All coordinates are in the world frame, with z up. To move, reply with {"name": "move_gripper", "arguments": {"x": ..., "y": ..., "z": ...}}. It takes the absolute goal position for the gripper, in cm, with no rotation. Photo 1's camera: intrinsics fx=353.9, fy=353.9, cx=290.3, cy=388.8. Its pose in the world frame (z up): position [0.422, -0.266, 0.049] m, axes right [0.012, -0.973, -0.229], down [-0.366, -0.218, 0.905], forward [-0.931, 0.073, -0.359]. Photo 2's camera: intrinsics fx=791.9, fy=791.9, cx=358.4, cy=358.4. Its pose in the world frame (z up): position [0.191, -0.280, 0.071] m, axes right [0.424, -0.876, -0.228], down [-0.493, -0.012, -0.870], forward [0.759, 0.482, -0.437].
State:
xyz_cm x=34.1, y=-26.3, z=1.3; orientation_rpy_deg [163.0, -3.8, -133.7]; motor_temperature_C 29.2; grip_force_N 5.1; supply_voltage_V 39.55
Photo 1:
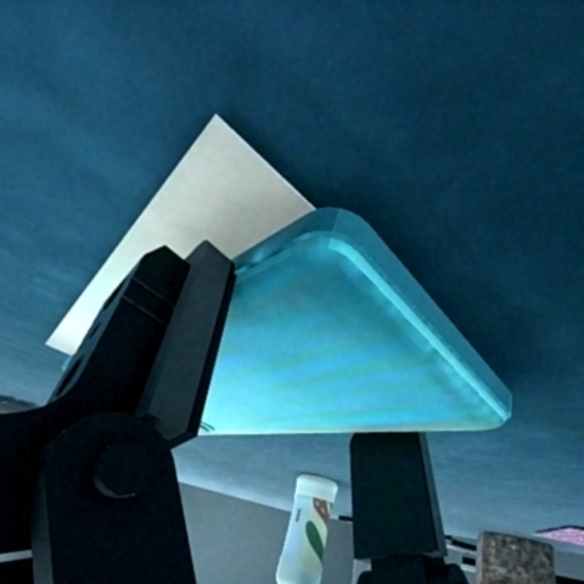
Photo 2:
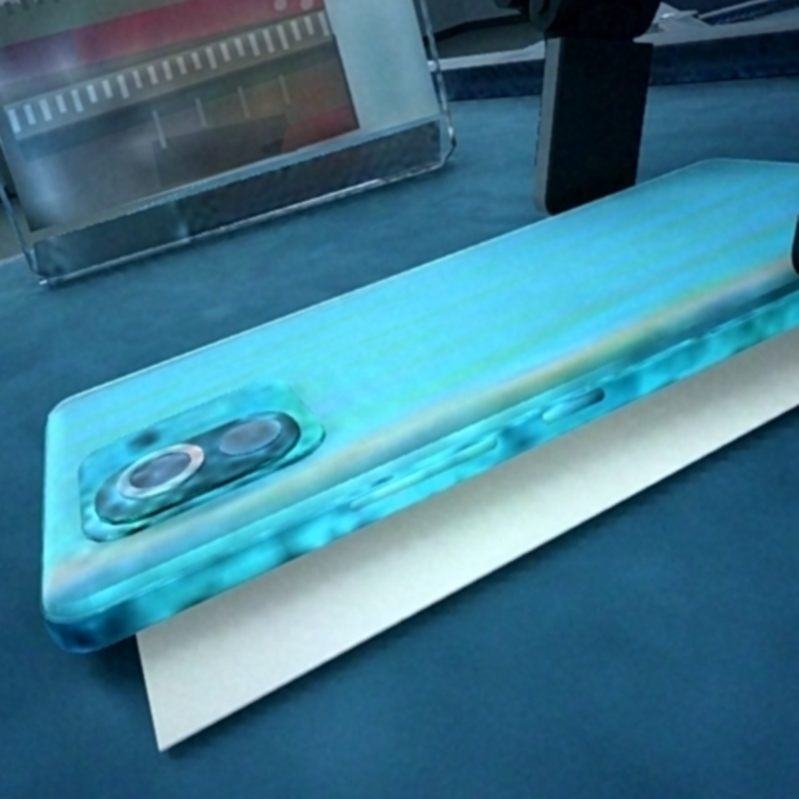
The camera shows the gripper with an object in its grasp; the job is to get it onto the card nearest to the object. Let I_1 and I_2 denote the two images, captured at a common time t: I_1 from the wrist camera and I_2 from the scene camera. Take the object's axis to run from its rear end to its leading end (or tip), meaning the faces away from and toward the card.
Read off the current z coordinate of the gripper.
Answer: 1.3
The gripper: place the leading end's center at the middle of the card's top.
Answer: {"name": "move_gripper", "arguments": {"x": 34.1, "y": -26.2, "z": 0.9}}
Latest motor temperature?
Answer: 29.2 C
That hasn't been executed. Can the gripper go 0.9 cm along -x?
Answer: {"name": "move_gripper", "arguments": {"x": 33.2, "y": -26.3, "z": 1.3}}
